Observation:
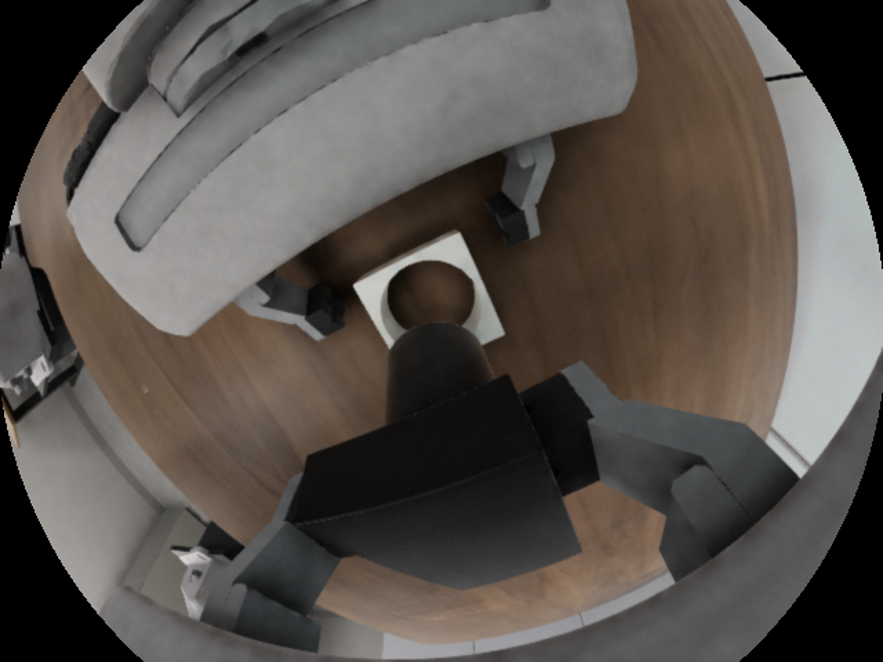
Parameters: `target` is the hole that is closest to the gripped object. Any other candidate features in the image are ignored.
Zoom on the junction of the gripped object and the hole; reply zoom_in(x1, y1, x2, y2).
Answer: zoom_in(180, 230, 600, 650)
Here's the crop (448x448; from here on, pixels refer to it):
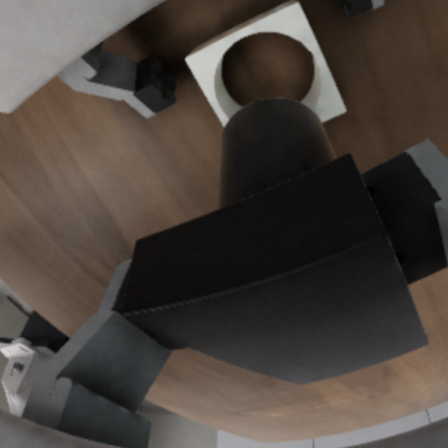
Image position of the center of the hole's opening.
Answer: (267, 85)
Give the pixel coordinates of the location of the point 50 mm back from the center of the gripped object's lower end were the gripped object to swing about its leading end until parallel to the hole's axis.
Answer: (277, 253)
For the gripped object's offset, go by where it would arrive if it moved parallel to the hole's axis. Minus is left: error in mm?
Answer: 1.5 mm
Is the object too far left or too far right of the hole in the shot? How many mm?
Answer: Right, 1.5 mm
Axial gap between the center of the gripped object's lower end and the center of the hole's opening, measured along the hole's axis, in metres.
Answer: 0.0192 m
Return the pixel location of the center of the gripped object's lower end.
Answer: (273, 143)
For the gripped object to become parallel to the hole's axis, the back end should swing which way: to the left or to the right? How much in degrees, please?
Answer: left, 5°
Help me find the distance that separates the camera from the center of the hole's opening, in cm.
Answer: 12.4 cm
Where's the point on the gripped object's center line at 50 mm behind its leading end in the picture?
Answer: (295, 270)
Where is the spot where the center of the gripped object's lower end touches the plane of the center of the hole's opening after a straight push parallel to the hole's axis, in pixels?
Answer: (272, 119)
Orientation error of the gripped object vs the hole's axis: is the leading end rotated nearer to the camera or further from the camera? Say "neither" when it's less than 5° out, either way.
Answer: nearer
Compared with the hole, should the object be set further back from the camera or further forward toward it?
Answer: Further forward
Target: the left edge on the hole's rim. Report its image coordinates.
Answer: (214, 86)
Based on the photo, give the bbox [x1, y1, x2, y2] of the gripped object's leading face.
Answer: [221, 97, 324, 181]
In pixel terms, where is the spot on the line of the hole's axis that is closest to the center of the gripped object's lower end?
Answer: (268, 104)
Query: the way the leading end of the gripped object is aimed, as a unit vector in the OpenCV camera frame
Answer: [-0.11, -0.51, 0.85]
